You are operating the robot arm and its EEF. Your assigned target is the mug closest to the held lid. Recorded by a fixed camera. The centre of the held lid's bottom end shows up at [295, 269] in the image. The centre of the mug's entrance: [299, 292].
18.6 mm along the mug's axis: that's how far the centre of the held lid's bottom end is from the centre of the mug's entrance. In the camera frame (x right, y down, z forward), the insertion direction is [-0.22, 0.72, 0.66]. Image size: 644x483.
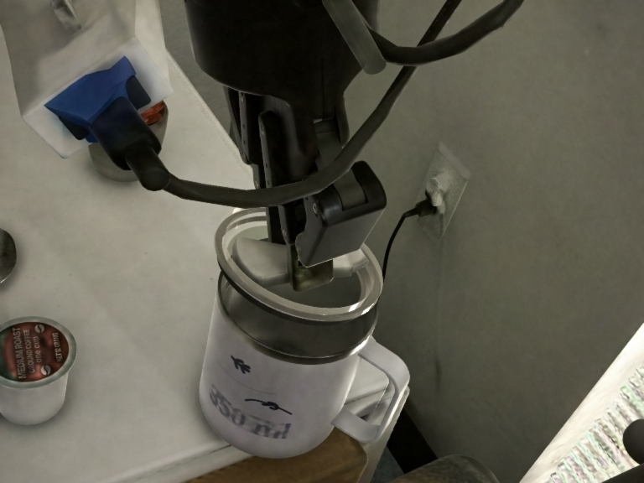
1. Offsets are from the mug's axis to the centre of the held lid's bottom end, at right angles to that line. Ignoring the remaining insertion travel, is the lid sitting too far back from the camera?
No.
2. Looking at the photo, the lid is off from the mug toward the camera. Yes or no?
Yes
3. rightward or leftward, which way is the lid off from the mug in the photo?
leftward
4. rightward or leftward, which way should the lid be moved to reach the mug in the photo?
rightward
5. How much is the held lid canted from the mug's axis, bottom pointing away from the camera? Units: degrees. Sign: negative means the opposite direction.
-8.5
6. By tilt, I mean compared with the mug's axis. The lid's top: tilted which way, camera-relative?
Away from the camera.
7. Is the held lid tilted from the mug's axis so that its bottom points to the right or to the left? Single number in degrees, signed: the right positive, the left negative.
-5.7
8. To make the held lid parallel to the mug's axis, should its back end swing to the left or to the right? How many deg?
5.7° left
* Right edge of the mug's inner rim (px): [375, 314]
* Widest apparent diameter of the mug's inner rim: 158 px
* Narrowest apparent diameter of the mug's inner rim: 112 px
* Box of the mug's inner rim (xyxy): [222, 238, 375, 355]
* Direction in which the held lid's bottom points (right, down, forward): [-0.34, 0.77, 0.54]
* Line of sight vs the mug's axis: 44.5°
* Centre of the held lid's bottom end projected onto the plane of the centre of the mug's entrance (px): [288, 293]
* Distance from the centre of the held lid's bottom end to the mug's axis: 6.7 mm
